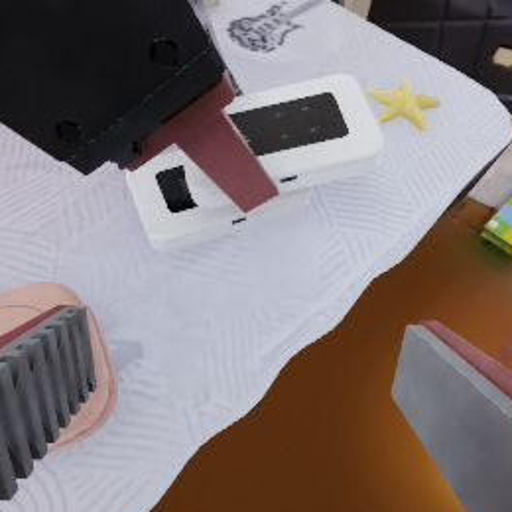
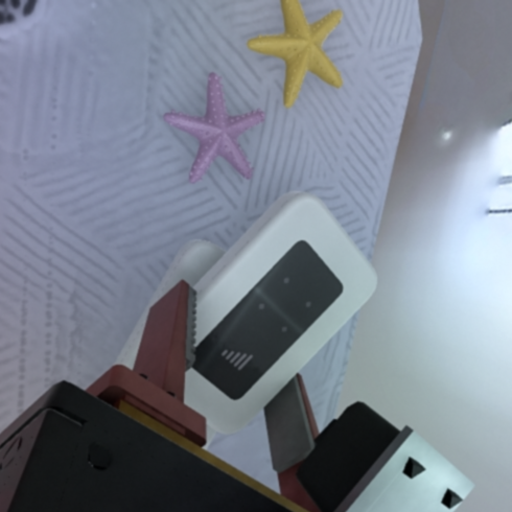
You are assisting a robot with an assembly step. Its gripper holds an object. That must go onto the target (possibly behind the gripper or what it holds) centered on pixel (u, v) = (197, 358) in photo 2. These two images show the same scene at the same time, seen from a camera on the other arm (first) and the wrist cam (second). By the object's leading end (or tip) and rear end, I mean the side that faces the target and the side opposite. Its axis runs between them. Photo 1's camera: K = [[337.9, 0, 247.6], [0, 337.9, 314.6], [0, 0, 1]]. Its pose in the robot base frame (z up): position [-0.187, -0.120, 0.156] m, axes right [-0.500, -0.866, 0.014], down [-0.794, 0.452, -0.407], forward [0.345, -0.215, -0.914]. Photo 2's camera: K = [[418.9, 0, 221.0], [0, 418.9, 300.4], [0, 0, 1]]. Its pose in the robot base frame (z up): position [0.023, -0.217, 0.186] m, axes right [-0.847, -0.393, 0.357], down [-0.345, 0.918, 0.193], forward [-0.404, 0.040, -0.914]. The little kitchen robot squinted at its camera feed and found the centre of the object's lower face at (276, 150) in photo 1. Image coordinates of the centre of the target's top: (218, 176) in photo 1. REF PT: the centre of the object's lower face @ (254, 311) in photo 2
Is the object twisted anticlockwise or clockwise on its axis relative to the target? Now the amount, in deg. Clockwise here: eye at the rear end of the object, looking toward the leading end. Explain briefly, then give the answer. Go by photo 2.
Across its leading end, its midline runs from (178, 391) to (332, 231)
Matched to the target, that would run from (195, 402) to (317, 216)
So it's rolled about 12° clockwise
=> clockwise, 12°

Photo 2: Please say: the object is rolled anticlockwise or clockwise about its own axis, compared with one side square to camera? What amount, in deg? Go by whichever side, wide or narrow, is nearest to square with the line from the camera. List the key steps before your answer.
Across its leading end, its midline runs from (178, 391) to (332, 231)
Square to the camera, that would run from (181, 394) to (329, 227)
So it's rolled about 3° clockwise
=> clockwise, 3°

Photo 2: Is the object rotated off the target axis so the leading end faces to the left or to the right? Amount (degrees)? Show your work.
Leading end at (254, 311)
10 mm back along its center line: (263, 319)
If it were straight, that would be at (265, 317)
The difference has a component of 1.4 px to the left
At about 2.21 px/mm, that's 1.4 / 2.21 = 0.6 mm
Its rear end leans asin(0.6 / 10) = 3° that way, so its leading end points to the right
=> right, 3°

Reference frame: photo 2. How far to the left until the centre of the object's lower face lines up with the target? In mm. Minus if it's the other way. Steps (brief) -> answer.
Leading end at (254, 311), target at (197, 358)
Gap along the axis ≈ 12.4 mm
Pushed straight on, it lands at (243, 305)
Its miss has a component of 45.7 px to the right
Scale that way ≈ 2.08 px/mm
Offset = 45.7 / 2.08 = 22.0 mm
=> 22.0

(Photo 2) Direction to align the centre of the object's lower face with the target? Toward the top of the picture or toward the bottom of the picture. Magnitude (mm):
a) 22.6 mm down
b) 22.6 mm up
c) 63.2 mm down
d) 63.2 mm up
a

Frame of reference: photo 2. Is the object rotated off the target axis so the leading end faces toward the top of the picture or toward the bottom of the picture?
up

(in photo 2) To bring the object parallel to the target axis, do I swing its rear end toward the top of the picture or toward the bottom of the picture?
up
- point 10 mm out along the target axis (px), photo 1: (217, 161)
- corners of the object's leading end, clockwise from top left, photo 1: (182, 131), (348, 94), (382, 171), (195, 213)
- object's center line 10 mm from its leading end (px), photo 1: (275, 134)
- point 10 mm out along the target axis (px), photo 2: (204, 366)
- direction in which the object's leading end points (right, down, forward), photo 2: [-0.30, -0.30, 0.91]
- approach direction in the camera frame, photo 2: [-0.36, -0.19, 0.91]
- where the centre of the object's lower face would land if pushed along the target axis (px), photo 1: (274, 169)

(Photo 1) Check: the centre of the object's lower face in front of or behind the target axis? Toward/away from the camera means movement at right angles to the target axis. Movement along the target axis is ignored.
behind

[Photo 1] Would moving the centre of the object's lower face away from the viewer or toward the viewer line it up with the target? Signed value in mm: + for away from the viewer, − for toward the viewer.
-6.1

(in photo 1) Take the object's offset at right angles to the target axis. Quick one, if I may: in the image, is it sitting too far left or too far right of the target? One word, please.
right
